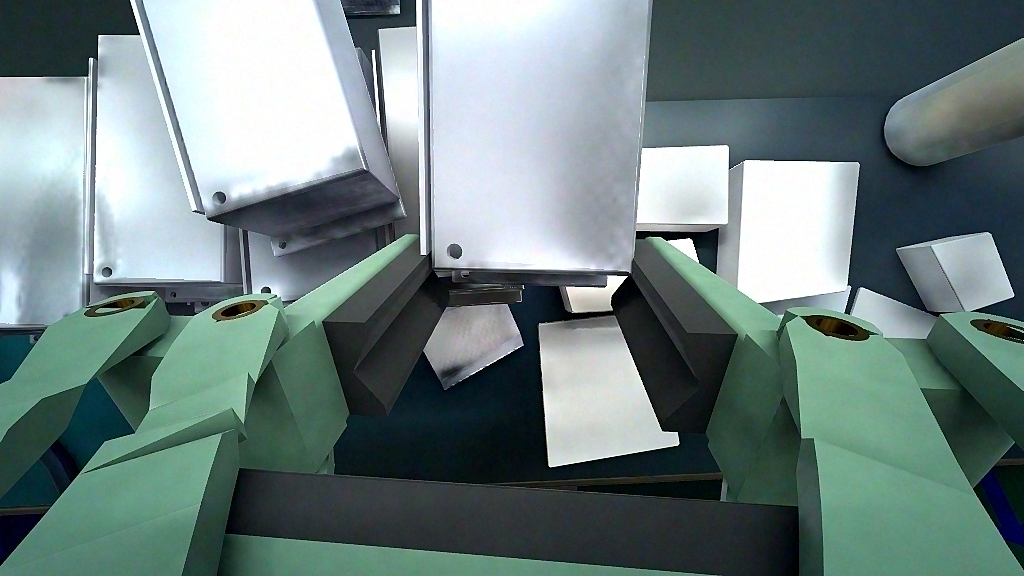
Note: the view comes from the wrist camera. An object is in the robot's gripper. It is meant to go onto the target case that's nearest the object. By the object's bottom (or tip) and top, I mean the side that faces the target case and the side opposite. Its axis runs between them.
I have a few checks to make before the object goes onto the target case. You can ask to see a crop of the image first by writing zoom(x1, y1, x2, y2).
zoom(290, 0, 740, 450)
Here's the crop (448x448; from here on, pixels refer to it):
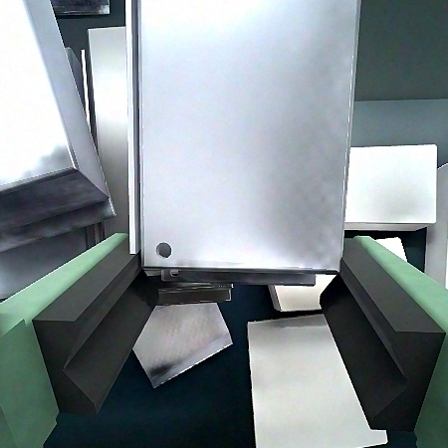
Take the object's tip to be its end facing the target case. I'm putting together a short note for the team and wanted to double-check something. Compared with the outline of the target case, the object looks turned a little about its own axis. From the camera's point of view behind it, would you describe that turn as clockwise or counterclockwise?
Clockwise
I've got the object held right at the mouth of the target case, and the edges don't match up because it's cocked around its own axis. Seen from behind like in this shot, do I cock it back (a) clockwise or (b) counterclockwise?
b
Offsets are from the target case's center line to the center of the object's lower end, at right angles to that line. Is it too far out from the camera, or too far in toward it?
Too far in toward the camera, 5.8 mm.
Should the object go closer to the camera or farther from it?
Farther
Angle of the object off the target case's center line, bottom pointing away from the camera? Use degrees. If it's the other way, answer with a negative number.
8
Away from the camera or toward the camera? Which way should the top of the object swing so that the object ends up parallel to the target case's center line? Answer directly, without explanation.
Away
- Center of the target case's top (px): (158, 144)
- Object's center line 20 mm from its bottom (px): (240, 87)
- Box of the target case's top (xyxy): [85, 17, 232, 274]
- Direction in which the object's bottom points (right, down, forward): [0.08, -0.14, 0.99]
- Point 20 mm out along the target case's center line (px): (148, 117)
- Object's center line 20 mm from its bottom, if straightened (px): (247, 75)
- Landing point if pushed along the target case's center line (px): (236, 149)
